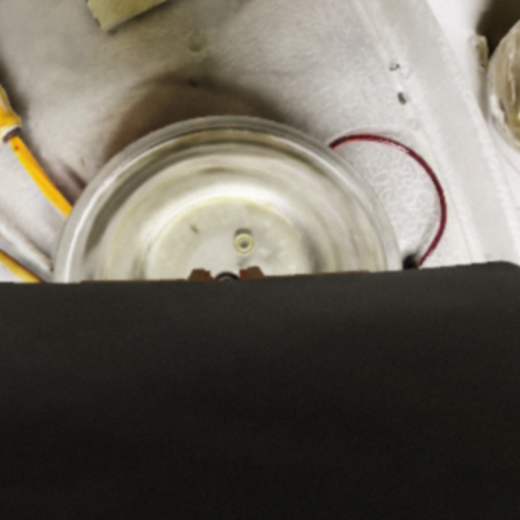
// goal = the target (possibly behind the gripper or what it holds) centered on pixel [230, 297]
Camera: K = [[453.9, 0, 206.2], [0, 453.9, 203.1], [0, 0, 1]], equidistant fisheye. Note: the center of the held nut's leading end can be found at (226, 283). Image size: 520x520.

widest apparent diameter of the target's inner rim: 326 px
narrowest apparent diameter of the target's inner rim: 315 px
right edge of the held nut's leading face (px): (240, 283)
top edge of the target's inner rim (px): (229, 127)
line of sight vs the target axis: 10 degrees
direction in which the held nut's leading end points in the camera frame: [0.03, -0.09, 1.00]
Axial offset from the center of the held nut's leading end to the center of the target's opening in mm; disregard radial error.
Unclear from nearly end-on: probably 0 to 18 mm. A side view would help.
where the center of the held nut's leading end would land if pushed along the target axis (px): (226, 280)
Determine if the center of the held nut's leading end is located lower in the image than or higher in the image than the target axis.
higher
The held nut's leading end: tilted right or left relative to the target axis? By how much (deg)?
Hard to tell from this view: somewhere between 34 degrees left and 46 degrees right. I'd look again from closer, or from another side.
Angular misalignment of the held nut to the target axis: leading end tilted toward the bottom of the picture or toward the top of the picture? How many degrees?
Can't tell exactly from this view: somewhere between 38 degrees up and 42 degrees down. A closer look or another angle would help.
